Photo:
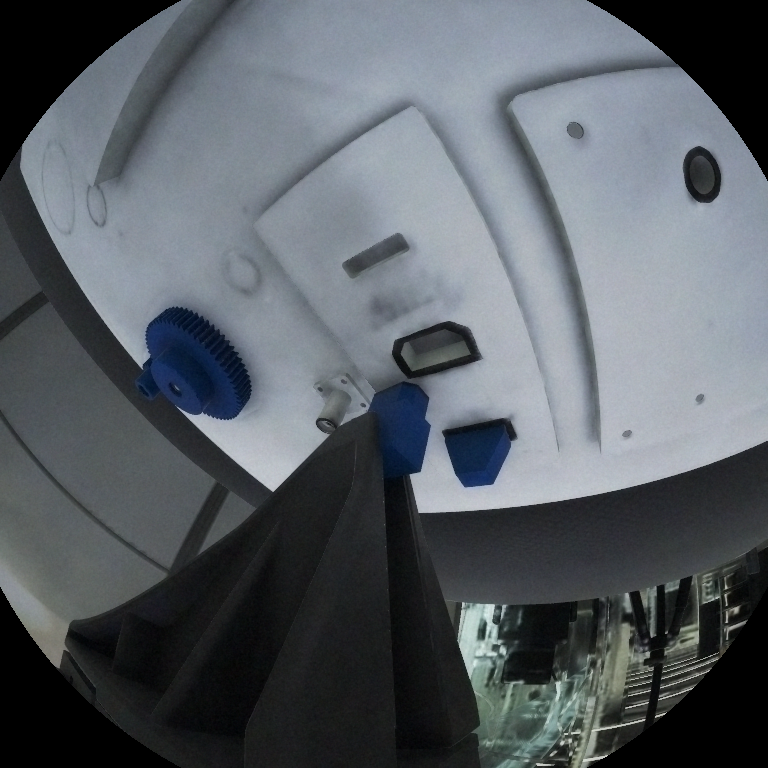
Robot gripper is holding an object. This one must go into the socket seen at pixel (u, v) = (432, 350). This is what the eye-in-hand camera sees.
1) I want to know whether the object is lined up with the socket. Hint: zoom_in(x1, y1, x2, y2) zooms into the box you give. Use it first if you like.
zoom_in(330, 290, 510, 470)
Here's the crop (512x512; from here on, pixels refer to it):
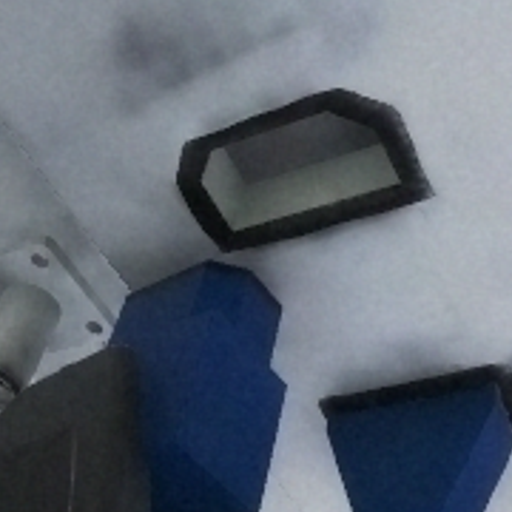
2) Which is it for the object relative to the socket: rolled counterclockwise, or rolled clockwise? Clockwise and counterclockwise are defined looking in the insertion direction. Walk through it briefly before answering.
Across its leading end, its midline runs from (166, 277) to (217, 332)
Matched to the socket, that would run from (171, 275) to (212, 333)
So it's rolled about 8° counterclockwise
Answer: counterclockwise
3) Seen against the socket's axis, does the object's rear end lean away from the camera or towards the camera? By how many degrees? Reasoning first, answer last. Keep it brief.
If it were straight, the object would be seen about 47° from end-on
It's seen about 47° from end-on
Its rear end leans 47 - 47 = 0°
Answer: 0°
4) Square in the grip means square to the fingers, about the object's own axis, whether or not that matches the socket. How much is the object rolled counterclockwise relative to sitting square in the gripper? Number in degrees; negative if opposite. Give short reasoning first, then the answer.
Across its leading end, its midline runs from (166, 277) to (217, 332)
Square in the fingers, that would run from (172, 275) to (211, 334)
So it's rolled about 10° counterclockwise
Answer: 10
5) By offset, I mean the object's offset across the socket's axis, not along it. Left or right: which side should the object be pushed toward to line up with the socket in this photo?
right
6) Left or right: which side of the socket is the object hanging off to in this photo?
left
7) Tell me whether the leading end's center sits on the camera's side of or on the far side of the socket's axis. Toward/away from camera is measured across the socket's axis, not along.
far side
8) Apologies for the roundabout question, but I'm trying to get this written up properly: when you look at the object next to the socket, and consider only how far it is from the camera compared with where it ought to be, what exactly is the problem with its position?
It's too far from the camera
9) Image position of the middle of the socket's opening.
(291, 173)
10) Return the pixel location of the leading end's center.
(192, 305)
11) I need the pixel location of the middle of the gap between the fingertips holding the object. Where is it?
(116, 422)
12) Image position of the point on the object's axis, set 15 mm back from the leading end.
(156, 415)
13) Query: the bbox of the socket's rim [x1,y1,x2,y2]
[201, 114, 397, 236]
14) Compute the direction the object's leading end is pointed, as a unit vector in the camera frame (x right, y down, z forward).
[0.26, -0.67, 0.70]
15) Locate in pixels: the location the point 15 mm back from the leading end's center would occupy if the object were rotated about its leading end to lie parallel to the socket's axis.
(155, 416)
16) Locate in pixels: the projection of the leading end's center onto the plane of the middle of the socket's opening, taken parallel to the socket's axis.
(197, 289)
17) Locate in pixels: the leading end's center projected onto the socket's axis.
(287, 188)
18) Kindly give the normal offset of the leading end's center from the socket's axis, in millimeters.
19.5 mm
